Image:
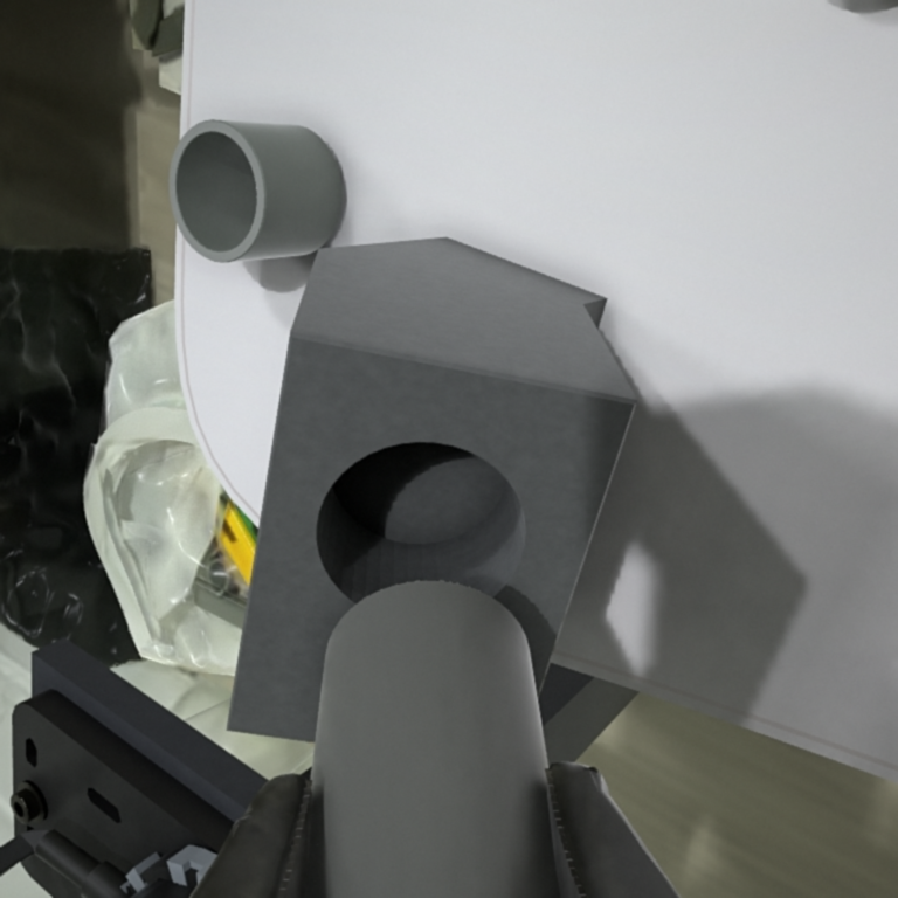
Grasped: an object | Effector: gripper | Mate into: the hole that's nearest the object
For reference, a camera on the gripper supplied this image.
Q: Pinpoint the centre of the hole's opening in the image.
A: (421, 536)

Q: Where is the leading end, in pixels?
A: (427, 661)

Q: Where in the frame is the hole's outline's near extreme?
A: (418, 441)

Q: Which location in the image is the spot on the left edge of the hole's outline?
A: (316, 540)

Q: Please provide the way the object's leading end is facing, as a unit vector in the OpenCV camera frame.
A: [-0.03, -0.47, 0.88]

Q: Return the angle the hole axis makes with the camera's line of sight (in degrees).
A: 31

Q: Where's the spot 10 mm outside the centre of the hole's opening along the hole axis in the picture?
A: (422, 578)

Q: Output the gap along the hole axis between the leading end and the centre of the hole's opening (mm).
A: 11.0

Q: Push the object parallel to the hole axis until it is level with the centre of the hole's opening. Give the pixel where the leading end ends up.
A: (426, 610)

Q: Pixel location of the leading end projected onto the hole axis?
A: (422, 583)

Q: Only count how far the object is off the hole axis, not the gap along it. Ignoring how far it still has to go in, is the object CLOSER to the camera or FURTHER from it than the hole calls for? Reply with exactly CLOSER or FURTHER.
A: FURTHER

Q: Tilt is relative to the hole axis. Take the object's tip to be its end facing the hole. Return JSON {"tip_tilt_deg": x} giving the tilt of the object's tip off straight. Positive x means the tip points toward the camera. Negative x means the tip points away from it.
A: {"tip_tilt_deg": 3}
